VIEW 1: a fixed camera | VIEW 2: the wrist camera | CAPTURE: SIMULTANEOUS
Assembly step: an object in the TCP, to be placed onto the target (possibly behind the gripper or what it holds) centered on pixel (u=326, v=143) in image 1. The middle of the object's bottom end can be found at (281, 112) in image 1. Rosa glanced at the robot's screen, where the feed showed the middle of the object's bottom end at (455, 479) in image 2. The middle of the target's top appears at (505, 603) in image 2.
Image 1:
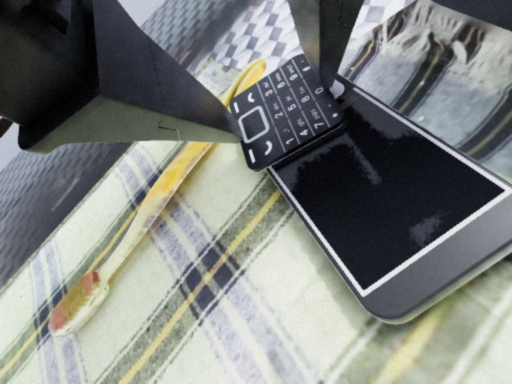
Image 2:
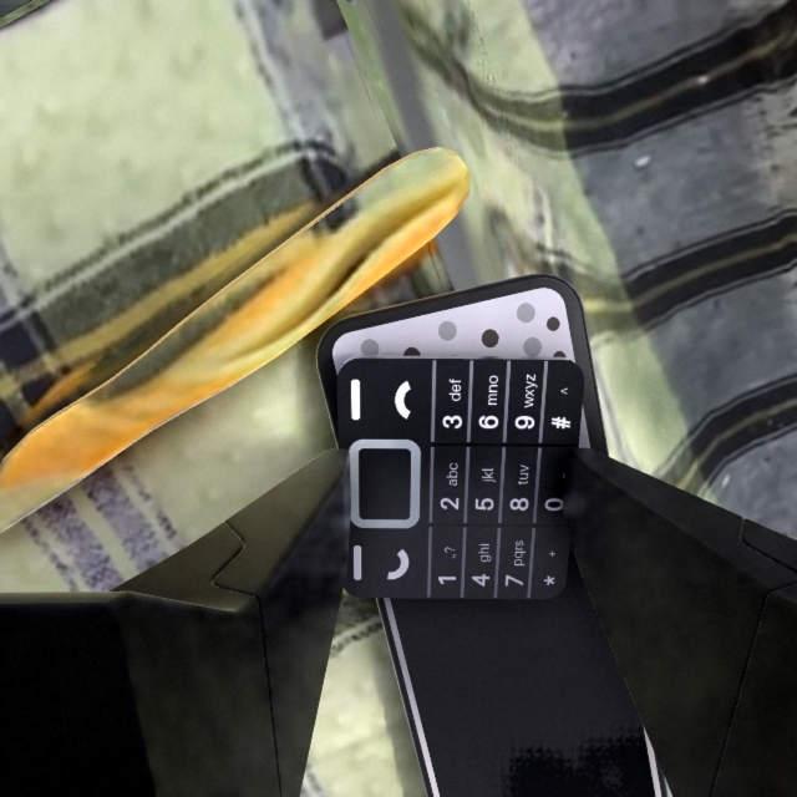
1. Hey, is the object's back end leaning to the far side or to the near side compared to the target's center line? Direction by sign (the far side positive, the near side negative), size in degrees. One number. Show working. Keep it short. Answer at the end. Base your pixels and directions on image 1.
If it were straight, the object would be seen about 51° from end-on
It's seen about 47° from end-on
Its back end leans 51 - 47 = 4° to the near side, so its leading end points to the far side
Answer: -4
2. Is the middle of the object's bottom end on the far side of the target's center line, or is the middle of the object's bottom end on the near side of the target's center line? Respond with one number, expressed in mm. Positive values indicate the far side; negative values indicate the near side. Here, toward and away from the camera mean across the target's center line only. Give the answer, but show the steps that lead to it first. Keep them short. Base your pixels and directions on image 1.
Image 1: leading end at (281, 112), target at (326, 143)
Image 2: leading end at (455, 479), target at (505, 603)
Let g be the gap along the axis, d the offset away from image 1's camera, and s the offset to the right in image 1
s ≈ -8.4 mm
In image 1 it looks 21.4 mm out along the axis: 0.67 g + 0.74 d + 0.04 s = 21.4
In image 2 it looks -22.6 mm out along the axis: 0.51 g - 0.84 d + 0.2 s = -22.6
Solving: g = 3.0 mm, d = 26.7 mm
Answer: 26.7
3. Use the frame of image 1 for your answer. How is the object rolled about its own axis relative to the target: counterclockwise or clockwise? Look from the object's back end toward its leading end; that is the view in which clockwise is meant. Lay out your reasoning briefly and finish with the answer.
Across its leading end, its midline runs from (240, 137) to (325, 85)
Matched to the target, that would run from (244, 144) to (320, 78)
So it's rolled about 14° clockwise
Answer: clockwise
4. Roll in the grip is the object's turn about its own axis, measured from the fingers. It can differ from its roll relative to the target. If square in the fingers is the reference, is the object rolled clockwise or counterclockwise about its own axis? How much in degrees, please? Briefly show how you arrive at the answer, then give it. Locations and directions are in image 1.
Across its leading end, its midline runs from (240, 137) to (325, 85)
Square in the fingers, that would run from (241, 137) to (325, 84)
So it's rolled about 1° clockwise
Answer: 1° clockwise
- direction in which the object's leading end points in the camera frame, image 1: [0.48, 0.41, 0.78]
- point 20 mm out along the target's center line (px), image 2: (525, 667)
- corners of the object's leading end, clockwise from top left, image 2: (338, 354), (582, 356), (560, 591), (342, 589)
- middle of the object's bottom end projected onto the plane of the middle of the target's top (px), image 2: (454, 474)
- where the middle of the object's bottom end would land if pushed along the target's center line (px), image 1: (284, 116)
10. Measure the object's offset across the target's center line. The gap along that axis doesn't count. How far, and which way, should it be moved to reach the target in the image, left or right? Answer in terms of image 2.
2.3 mm right
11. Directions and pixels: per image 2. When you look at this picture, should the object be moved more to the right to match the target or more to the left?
right
